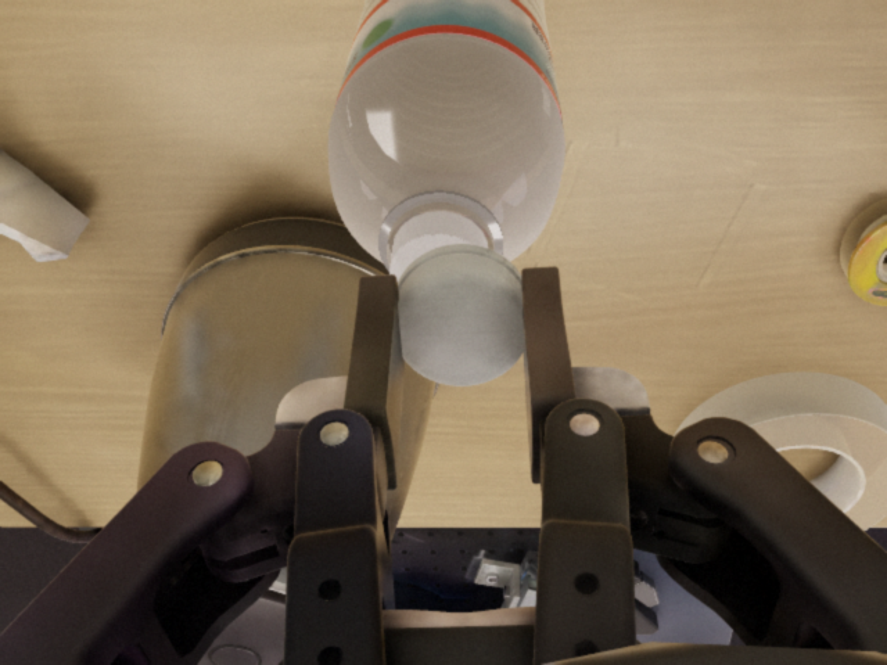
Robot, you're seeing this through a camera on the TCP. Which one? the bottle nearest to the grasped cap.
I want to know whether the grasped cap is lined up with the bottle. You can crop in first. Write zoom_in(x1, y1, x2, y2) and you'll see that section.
zoom_in(320, 150, 610, 440)
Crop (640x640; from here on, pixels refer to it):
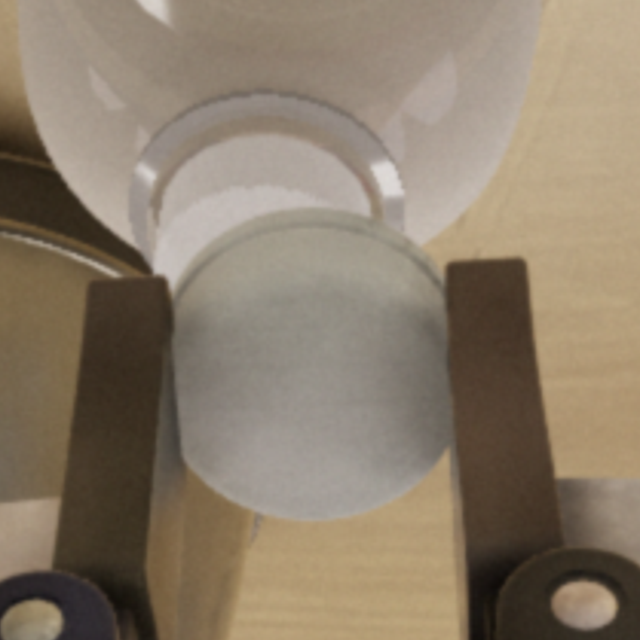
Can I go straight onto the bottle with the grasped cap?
No. Tilt the grasped cap's tail end 9° to the far side, pivoting on its leading end. Shift the grasped cap 5 mm left and 3 mm to the far side. Then guide it straight on.
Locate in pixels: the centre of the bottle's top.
(262, 276)
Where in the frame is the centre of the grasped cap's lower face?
(311, 339)
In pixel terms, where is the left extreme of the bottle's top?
(152, 271)
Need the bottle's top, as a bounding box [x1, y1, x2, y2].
[154, 186, 371, 359]
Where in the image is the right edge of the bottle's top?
(373, 281)
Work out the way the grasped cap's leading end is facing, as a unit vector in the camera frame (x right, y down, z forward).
[0.02, -0.54, 0.84]
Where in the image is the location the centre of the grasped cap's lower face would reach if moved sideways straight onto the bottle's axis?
(257, 364)
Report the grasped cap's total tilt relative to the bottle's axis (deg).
9
